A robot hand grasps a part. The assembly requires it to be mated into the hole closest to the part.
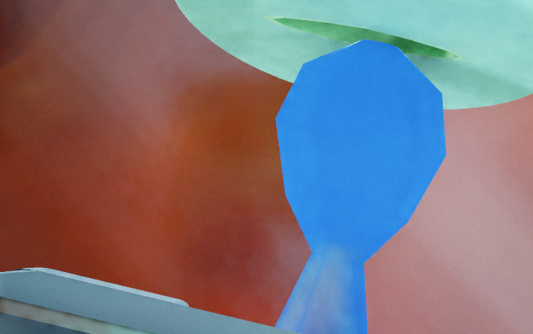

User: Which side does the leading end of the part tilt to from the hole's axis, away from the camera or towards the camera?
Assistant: Towards

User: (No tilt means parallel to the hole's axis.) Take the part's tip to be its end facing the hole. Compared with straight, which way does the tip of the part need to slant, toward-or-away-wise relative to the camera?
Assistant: Away from the camera

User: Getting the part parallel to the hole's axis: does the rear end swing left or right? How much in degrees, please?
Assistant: 0 degrees

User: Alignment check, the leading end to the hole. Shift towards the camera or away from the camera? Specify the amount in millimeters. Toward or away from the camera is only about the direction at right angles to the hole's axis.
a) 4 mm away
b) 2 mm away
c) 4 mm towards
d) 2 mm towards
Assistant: b

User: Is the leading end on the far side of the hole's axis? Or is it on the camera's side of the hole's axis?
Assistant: Camera's side
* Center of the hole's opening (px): [365, 37]
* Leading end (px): [380, 44]
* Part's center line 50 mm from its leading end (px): [326, 293]
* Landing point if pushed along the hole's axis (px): [381, 36]
